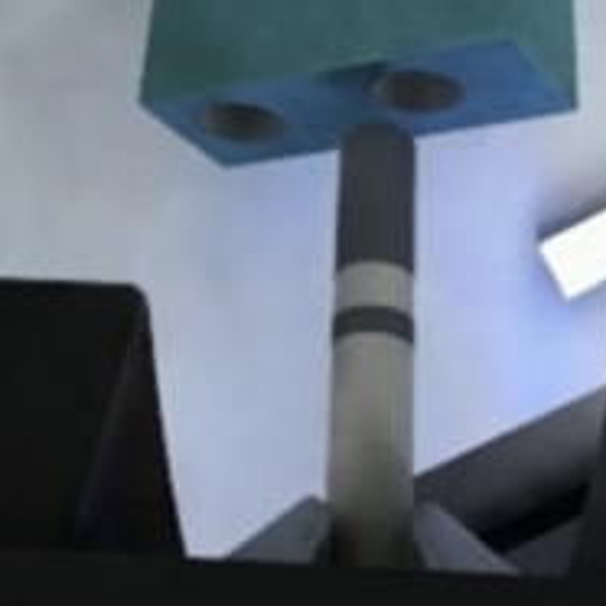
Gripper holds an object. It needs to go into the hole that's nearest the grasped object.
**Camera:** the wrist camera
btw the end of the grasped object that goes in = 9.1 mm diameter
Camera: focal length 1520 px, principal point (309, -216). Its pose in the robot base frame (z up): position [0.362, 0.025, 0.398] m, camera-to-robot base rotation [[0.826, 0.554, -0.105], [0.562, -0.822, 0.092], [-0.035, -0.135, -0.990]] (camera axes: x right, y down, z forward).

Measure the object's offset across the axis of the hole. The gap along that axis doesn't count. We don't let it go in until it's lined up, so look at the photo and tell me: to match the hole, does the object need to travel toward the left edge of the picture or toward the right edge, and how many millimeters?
Toward the right edge, 4.6 mm
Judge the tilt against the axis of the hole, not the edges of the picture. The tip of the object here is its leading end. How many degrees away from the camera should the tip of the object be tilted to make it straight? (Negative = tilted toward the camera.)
-8°
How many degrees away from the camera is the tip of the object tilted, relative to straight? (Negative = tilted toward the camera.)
8°
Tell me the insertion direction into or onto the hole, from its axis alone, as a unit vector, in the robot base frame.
[-0.45, 0.75, -0.49]
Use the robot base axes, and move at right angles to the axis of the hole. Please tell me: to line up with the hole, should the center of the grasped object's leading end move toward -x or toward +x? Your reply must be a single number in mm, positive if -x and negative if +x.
-3.9
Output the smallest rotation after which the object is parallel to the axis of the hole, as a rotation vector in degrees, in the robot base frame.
[7, 4, -1]
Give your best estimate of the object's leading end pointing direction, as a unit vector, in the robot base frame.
[-0.42, 0.68, -0.61]
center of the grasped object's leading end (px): (377, 140)
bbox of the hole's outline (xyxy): [371, 71, 462, 111]
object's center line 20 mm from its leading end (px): (373, 297)
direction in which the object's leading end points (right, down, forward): [0.05, -0.71, 0.71]
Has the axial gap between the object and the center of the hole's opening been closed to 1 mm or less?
no
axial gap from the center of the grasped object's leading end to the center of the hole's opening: 6.6 mm
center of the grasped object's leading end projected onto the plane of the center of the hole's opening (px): (380, 89)
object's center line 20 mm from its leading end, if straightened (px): (370, 307)
